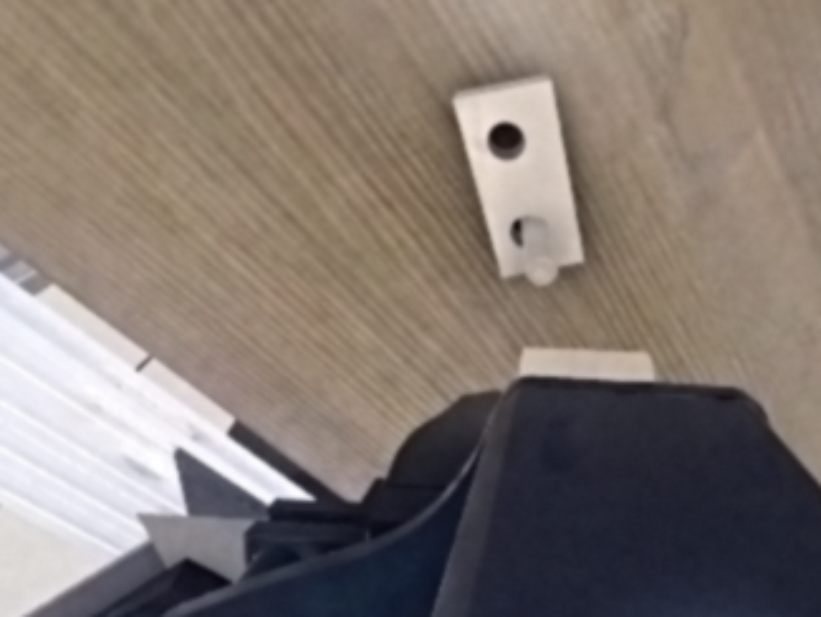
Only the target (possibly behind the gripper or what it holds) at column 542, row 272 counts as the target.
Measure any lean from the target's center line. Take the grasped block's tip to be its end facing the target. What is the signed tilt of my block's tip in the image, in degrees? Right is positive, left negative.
6°
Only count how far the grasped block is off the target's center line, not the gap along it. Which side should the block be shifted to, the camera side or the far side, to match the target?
The camera side, 18 mm.
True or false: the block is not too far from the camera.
False
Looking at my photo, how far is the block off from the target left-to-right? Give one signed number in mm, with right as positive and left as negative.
+5 mm
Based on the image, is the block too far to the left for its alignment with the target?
No
